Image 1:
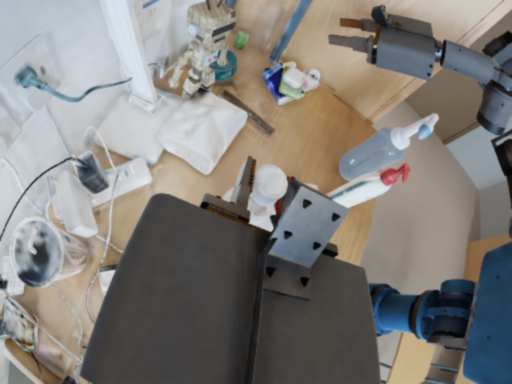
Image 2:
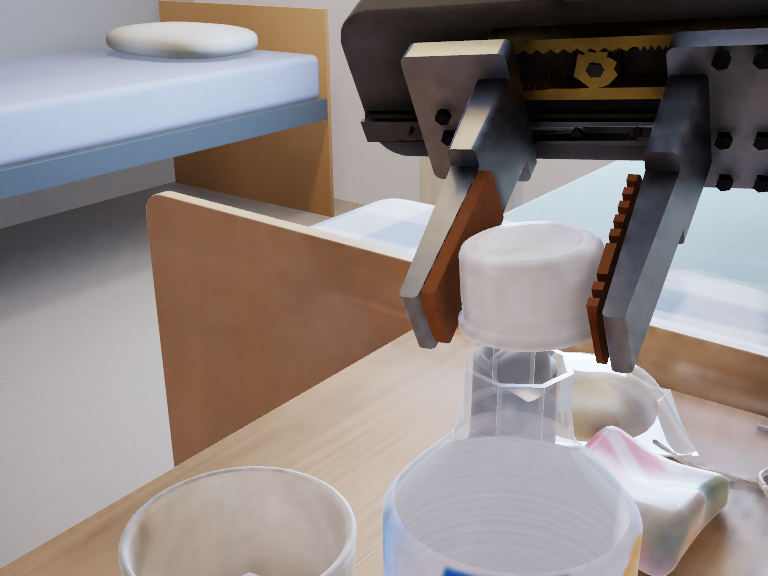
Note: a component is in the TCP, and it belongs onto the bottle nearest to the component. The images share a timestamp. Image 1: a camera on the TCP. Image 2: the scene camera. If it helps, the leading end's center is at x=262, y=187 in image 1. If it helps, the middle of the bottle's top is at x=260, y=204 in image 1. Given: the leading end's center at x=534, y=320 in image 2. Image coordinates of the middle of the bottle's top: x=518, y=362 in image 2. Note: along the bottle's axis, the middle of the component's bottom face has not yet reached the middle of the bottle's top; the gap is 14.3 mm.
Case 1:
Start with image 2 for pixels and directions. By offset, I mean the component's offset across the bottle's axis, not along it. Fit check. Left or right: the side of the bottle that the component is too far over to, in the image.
Right

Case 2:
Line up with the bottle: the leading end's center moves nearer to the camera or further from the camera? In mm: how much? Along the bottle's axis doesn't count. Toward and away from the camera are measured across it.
9.8 mm further

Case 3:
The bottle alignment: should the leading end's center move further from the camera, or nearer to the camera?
further

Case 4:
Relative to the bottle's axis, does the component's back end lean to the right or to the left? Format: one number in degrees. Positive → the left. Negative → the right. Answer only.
+6

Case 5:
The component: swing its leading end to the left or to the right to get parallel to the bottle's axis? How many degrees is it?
6 deg left
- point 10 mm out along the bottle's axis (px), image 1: x=264, y=201
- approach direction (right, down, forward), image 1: [-0.31, 0.29, 0.91]
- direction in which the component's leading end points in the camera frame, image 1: [-0.41, 0.29, 0.86]
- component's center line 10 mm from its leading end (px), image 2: x=531, y=274
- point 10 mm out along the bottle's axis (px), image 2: x=520, y=320
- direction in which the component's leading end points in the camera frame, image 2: [0.12, 0.93, 0.36]
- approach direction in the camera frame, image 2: [0.01, 0.93, 0.37]
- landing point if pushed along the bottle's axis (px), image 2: x=530, y=384
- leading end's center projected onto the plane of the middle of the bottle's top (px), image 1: x=256, y=193
